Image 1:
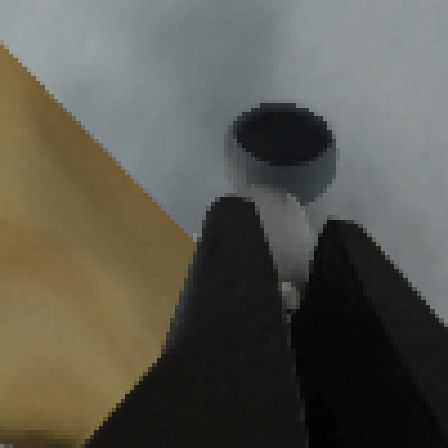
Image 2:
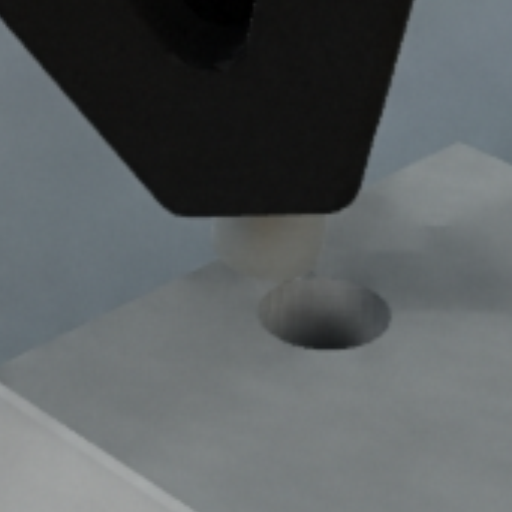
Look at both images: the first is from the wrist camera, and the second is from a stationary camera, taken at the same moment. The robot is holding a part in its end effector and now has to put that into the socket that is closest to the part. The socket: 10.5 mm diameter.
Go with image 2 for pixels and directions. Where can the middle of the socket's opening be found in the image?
(324, 313)
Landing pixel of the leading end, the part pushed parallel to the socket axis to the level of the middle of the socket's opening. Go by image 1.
(261, 202)
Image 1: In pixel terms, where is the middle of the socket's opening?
(280, 156)
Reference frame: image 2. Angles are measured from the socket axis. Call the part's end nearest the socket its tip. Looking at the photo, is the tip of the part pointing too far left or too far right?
It's pointing too far left.
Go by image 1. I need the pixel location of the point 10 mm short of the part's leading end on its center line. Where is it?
(275, 275)
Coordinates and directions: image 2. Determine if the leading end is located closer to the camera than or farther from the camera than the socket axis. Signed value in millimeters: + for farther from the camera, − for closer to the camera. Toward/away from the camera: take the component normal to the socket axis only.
1.3
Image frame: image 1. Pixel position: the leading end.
(258, 231)
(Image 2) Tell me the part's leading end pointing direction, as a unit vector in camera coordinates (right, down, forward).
[-0.18, 0.80, 0.57]
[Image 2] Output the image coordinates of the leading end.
(266, 242)
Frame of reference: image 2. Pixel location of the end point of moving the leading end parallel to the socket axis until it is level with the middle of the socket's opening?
(264, 302)
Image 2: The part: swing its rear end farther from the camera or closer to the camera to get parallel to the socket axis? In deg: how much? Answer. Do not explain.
farther, 11 degrees
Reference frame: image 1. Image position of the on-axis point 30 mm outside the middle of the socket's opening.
(262, 333)
